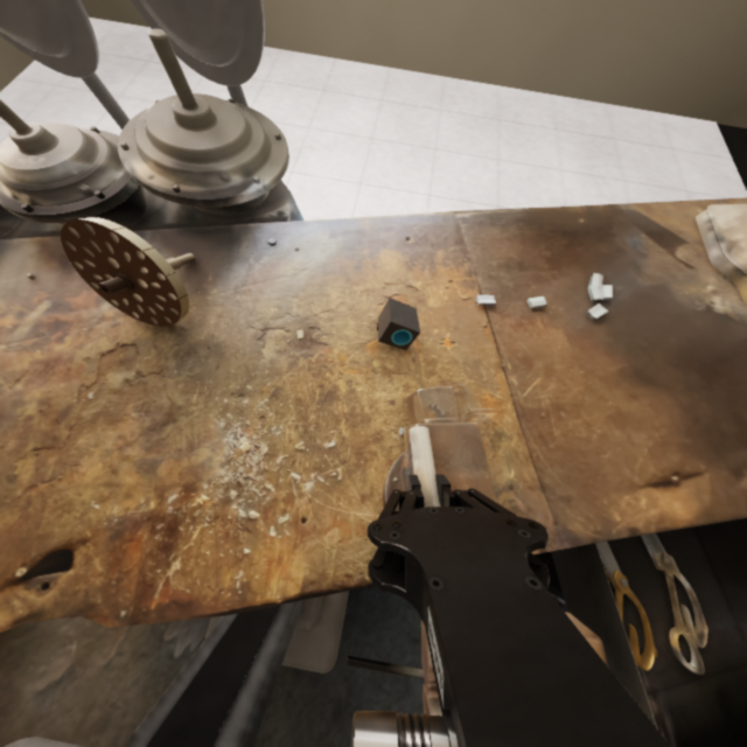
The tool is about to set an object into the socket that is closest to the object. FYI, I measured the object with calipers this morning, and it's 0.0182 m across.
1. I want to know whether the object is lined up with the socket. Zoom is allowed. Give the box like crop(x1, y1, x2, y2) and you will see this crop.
crop(270, 320, 530, 580)
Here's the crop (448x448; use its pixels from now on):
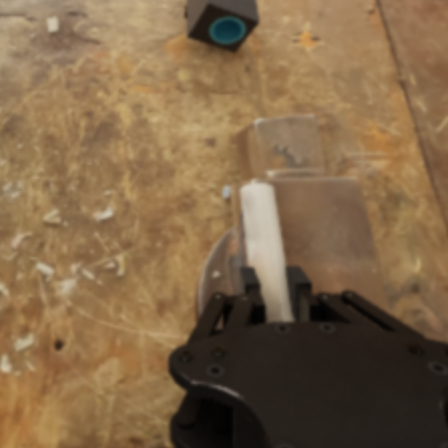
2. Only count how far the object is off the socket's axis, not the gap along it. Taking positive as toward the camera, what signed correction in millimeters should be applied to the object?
+12.9 mm
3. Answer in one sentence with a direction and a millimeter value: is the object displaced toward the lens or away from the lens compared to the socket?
It is displaced 12.9 mm away from the lens.
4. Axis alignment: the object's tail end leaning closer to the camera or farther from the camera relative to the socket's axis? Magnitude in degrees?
4.9 degrees farther
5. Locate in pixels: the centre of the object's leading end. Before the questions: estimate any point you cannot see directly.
[256, 188]
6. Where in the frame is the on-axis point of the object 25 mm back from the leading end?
[262, 235]
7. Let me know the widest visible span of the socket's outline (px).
29
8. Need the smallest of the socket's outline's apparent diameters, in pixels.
21
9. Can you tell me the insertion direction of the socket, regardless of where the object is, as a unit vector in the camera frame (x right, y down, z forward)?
[0.01, -0.78, 0.62]
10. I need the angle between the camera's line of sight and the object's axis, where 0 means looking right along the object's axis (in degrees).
71.4
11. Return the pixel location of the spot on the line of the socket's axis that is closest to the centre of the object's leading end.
[242, 179]
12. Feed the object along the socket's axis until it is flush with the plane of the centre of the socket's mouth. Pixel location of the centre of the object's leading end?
[238, 42]
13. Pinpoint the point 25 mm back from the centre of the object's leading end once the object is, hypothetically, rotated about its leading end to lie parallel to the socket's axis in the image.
[262, 234]
